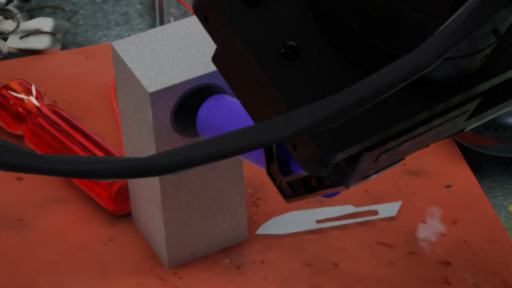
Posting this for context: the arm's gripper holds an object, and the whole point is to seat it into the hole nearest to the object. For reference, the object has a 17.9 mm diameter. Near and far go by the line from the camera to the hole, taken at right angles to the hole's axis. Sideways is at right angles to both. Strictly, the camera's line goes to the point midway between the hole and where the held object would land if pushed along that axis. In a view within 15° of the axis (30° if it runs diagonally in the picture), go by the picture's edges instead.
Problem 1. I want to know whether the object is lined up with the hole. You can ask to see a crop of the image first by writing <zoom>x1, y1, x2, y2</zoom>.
<zoom>160, 40, 320, 200</zoom>
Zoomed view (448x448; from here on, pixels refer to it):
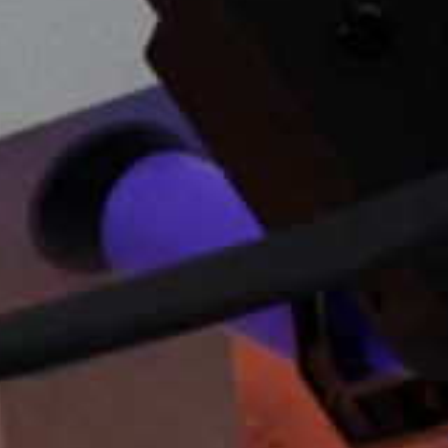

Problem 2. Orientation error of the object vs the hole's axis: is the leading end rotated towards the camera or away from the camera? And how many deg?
Away, 8.6°

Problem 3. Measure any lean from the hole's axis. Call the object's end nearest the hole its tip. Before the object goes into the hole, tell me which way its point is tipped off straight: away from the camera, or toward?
Away

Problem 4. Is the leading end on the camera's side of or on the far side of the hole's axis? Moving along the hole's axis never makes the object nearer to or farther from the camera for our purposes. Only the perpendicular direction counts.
Far side

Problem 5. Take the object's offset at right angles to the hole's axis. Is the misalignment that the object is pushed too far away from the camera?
Yes

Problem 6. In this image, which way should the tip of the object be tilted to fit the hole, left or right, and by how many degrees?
Right, 15.5 degrees

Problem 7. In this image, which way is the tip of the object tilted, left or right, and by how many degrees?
Left, 15.5 degrees

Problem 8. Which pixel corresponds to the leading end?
(156, 217)

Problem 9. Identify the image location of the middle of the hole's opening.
(111, 197)

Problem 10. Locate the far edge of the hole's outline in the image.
(147, 242)

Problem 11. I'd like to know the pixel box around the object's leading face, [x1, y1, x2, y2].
[97, 149, 214, 285]

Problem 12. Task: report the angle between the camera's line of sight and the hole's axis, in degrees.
43.4°

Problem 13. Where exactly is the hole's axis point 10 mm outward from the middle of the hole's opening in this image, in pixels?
(145, 240)

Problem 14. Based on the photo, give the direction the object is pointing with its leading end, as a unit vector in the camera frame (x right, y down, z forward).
[-0.58, -0.28, 0.77]

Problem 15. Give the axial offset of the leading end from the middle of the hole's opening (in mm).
3 mm

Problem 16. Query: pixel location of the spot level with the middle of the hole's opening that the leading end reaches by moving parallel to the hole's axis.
(147, 206)
